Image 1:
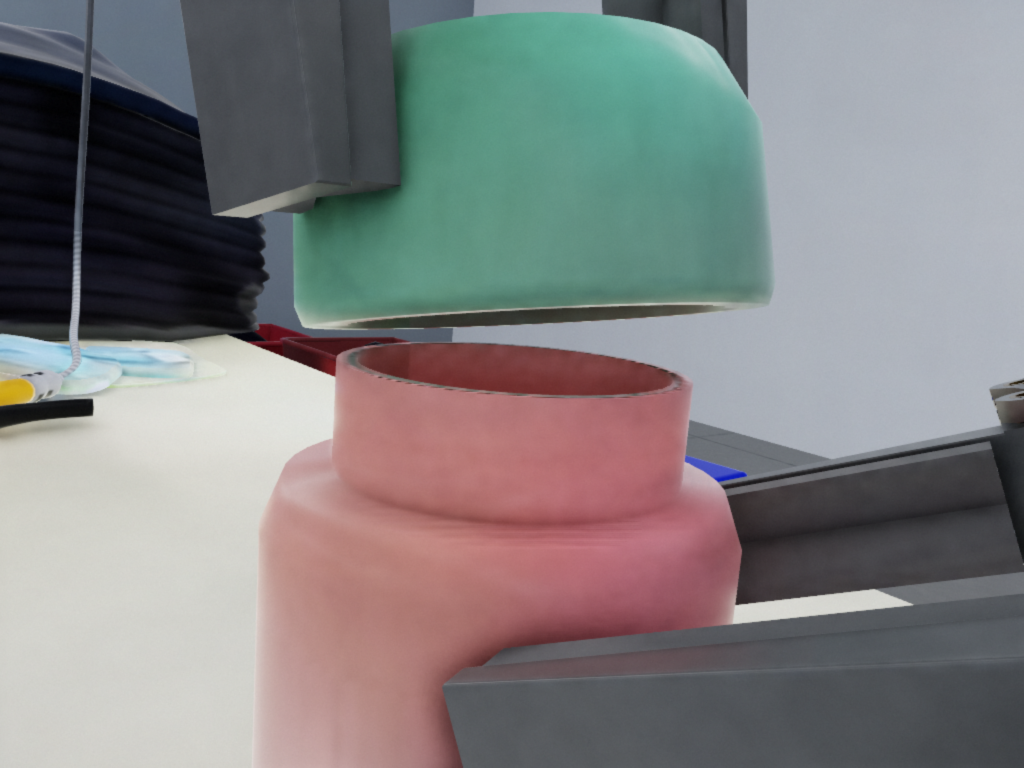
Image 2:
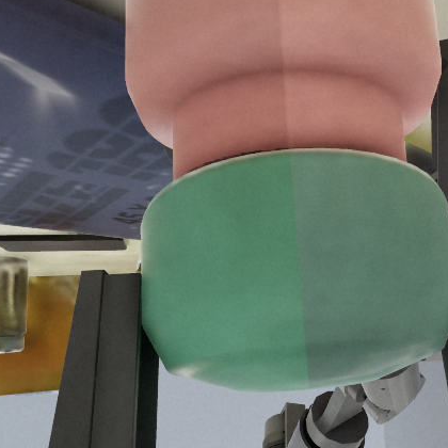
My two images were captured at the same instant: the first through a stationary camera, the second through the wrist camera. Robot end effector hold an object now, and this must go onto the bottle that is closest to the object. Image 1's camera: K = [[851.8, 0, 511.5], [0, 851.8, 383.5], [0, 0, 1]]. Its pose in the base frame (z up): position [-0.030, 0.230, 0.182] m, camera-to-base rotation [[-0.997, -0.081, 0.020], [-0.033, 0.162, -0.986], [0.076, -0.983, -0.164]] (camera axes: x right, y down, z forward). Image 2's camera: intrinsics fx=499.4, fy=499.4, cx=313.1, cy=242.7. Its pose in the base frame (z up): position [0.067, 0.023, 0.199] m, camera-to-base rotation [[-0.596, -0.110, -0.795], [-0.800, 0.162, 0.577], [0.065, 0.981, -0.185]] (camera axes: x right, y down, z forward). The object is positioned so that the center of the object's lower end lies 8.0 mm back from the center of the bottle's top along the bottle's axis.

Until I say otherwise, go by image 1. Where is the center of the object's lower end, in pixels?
(537, 317)
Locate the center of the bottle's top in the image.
(516, 365)
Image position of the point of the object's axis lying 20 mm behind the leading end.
(531, 188)
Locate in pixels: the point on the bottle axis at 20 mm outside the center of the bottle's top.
(526, 238)
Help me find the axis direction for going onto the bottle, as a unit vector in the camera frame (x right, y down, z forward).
[-0.08, 0.98, 0.16]
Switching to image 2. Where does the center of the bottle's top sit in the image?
(292, 187)
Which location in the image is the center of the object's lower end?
(296, 221)
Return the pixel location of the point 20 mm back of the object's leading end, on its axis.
(302, 298)
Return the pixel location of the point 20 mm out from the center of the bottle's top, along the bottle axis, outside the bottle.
(296, 266)
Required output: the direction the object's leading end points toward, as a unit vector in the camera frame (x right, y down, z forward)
[-0.08, -0.93, 0.35]
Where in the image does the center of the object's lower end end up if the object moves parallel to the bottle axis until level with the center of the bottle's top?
(294, 190)
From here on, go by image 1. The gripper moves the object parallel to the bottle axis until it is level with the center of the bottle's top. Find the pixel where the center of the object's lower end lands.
(533, 368)
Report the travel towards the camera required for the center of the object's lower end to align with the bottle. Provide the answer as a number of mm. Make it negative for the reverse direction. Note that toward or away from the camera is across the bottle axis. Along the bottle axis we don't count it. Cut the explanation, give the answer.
-1
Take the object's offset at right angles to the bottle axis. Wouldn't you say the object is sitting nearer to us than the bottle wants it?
Yes
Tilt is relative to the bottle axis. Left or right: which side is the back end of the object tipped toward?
Left
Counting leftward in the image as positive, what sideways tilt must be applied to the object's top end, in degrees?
-7°
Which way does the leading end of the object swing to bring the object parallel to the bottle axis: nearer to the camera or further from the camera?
further
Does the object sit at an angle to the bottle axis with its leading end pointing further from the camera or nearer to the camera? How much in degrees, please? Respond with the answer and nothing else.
7° nearer
